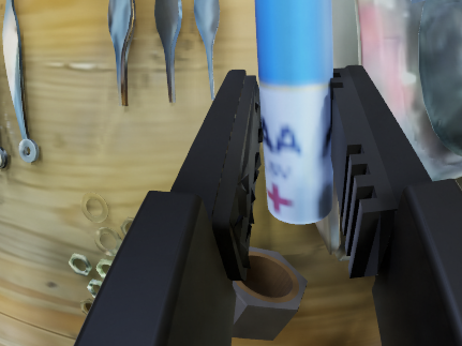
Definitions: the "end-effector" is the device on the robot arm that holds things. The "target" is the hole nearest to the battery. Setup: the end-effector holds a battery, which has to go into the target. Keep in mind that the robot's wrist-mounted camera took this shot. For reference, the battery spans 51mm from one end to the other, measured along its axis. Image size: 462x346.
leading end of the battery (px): (300, 208)

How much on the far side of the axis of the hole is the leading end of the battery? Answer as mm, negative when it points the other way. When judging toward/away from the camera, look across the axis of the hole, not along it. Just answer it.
-7.5
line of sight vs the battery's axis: 53 degrees

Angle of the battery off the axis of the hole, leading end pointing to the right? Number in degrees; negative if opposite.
24

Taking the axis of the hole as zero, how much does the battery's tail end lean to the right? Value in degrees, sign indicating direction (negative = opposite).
-24
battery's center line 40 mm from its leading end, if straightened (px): (379, 53)
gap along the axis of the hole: 30.1 mm

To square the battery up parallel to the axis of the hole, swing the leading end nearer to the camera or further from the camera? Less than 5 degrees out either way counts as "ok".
nearer

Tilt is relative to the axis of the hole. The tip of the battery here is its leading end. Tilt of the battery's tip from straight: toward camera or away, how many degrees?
Away, 14°
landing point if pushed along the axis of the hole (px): (252, 287)
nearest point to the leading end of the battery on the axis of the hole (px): (310, 199)
